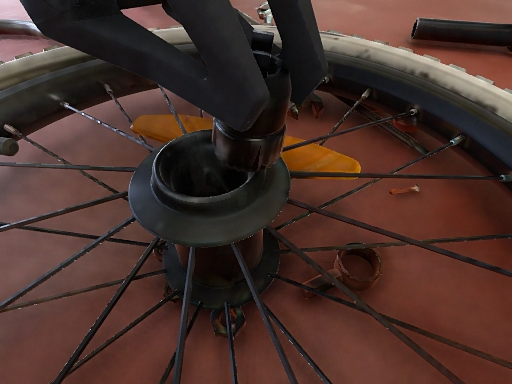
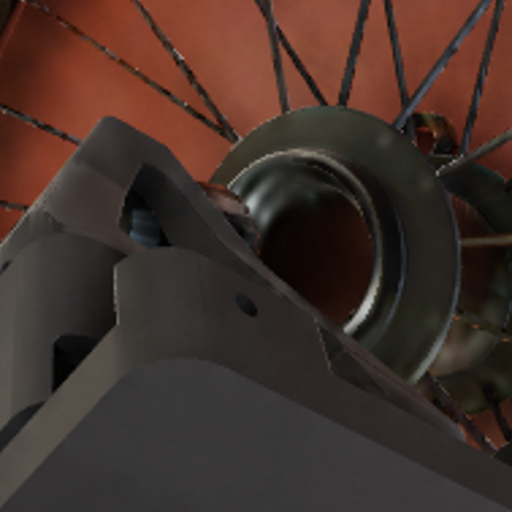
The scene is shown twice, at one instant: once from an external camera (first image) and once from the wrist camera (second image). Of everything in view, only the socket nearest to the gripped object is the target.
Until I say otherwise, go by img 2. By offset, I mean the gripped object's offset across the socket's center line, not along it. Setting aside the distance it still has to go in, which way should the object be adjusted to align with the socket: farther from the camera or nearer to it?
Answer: Nearer
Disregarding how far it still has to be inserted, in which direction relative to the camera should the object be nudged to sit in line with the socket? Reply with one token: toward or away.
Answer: toward
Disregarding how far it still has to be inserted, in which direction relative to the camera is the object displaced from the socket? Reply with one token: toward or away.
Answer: away
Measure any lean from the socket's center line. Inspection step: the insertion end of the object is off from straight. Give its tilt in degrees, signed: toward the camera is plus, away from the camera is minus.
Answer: 7°
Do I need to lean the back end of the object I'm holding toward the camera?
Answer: Yes.
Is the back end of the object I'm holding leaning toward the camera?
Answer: No.
